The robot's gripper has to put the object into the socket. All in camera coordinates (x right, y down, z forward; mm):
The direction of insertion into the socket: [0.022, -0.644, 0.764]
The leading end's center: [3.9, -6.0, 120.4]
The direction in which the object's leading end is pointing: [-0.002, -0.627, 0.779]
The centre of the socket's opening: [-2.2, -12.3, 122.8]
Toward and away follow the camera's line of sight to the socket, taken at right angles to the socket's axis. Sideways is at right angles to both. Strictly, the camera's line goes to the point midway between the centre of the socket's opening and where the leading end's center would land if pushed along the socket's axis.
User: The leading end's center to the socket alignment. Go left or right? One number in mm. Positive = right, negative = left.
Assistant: -6.3

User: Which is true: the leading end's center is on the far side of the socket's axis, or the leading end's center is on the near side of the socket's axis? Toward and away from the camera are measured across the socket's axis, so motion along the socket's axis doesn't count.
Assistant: far side

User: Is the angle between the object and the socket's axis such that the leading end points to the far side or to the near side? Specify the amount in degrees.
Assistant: 1° to the far side

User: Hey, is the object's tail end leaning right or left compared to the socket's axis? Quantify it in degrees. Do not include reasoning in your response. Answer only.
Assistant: 1° right
